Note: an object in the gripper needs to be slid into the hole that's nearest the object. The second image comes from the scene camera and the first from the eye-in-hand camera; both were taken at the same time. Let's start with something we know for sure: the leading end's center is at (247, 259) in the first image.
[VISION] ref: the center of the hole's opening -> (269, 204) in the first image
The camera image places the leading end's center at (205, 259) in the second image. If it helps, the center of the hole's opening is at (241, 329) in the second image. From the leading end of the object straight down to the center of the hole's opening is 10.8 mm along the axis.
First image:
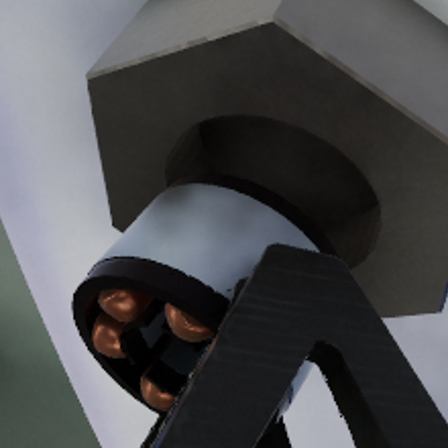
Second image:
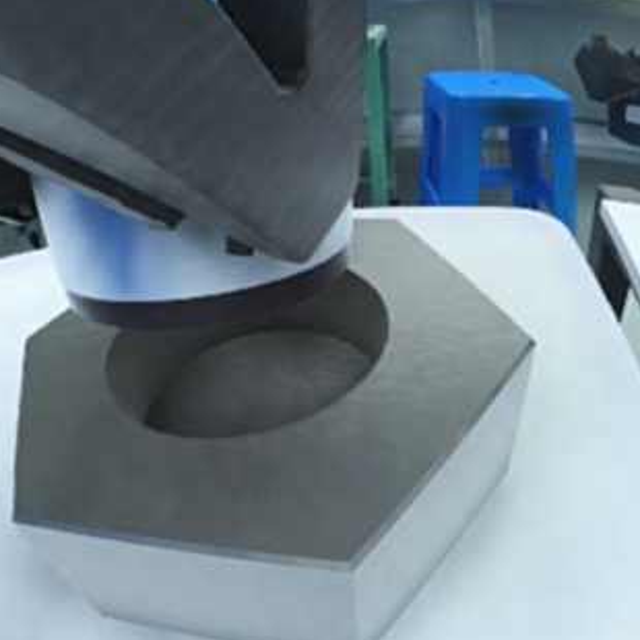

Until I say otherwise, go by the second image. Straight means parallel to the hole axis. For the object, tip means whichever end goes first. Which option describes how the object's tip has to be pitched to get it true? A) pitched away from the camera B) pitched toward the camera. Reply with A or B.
A

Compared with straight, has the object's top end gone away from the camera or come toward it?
Away

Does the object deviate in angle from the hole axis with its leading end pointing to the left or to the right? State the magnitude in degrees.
left, 6.6 deg

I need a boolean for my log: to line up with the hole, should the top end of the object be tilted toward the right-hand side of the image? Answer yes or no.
no

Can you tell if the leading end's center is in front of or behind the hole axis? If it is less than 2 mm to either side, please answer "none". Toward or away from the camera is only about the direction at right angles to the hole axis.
none

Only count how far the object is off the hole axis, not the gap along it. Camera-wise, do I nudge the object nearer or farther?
nearer
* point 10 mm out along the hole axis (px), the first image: (250, 247)
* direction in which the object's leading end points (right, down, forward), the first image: [0.47, -0.47, 0.75]
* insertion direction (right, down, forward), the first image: [0.33, -0.55, 0.76]
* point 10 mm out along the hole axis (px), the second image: (224, 265)
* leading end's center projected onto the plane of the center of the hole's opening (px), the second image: (225, 328)
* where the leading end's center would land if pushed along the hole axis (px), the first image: (269, 213)

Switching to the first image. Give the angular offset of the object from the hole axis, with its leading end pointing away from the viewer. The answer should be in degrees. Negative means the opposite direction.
1.1

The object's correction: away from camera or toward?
Toward the camera.
